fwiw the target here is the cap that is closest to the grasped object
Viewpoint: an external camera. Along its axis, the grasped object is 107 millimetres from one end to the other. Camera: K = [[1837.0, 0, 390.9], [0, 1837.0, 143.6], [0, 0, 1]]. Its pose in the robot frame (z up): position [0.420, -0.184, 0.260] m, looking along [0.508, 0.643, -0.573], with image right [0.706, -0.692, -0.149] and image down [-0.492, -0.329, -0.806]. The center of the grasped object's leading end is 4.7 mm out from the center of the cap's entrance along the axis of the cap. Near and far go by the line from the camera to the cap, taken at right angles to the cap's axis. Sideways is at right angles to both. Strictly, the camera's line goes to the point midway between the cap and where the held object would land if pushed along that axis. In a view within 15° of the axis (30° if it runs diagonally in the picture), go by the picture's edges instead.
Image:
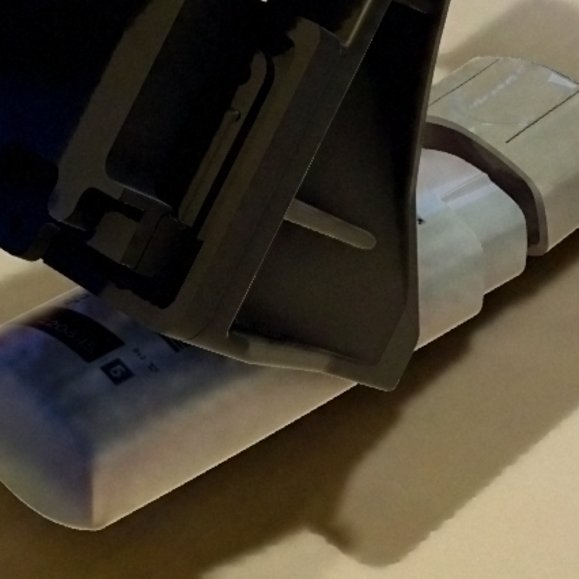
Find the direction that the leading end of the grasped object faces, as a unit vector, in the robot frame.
[0.98, 0.02, -0.18]
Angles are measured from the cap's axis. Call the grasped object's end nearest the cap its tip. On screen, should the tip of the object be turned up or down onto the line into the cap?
up
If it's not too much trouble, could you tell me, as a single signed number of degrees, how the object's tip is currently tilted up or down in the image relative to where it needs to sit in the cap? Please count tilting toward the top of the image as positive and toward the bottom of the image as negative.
-7°
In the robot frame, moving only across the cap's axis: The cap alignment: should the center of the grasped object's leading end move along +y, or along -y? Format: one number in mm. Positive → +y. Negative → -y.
0.6
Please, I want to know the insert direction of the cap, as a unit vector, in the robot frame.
[1.00, 0.00, 0.00]
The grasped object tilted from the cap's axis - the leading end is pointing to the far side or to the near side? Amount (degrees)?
Far side, 8°
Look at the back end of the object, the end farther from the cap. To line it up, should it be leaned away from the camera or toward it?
Away
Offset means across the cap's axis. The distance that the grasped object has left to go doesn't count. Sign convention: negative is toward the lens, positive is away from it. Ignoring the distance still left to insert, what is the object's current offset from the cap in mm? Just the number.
2.1
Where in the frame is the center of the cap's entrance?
(465, 182)
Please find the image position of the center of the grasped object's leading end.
(453, 209)
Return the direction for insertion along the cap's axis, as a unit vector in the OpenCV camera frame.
[0.71, -0.49, 0.51]
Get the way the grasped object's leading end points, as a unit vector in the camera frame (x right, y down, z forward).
[0.71, -0.34, 0.62]
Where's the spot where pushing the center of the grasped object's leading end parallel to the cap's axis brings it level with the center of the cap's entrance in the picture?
(469, 197)
